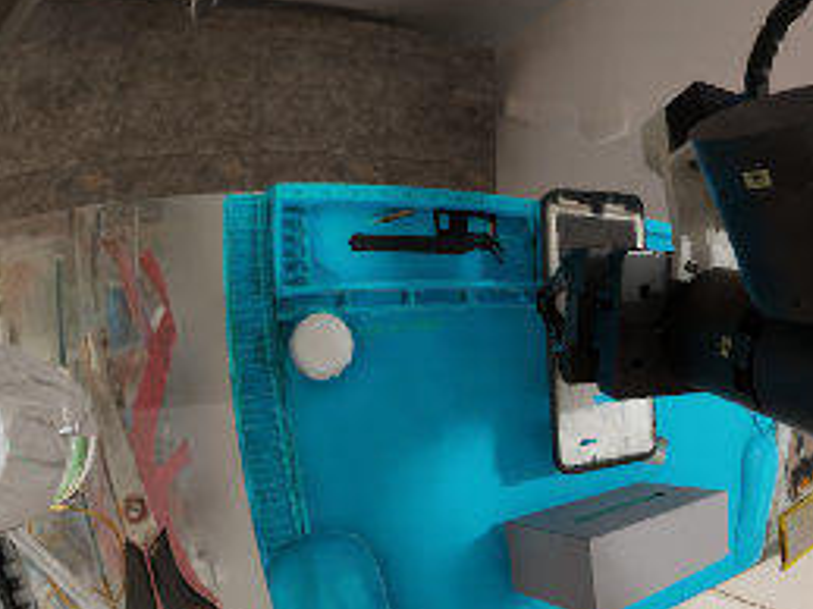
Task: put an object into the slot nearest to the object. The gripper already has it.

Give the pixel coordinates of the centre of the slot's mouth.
(623, 506)
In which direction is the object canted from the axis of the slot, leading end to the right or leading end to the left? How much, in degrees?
0.3° left
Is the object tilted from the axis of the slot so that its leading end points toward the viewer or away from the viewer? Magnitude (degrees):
0.6° away
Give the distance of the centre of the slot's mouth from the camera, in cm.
35.6 cm
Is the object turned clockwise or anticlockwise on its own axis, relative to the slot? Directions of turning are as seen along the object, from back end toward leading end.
clockwise
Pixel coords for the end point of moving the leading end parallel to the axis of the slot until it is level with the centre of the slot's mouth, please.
(611, 507)
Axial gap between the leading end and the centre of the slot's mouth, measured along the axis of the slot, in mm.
25.3 mm
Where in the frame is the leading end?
(608, 467)
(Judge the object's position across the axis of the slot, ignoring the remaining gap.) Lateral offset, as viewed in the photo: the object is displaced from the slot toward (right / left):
Left
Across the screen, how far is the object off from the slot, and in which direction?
7.3 mm to the left
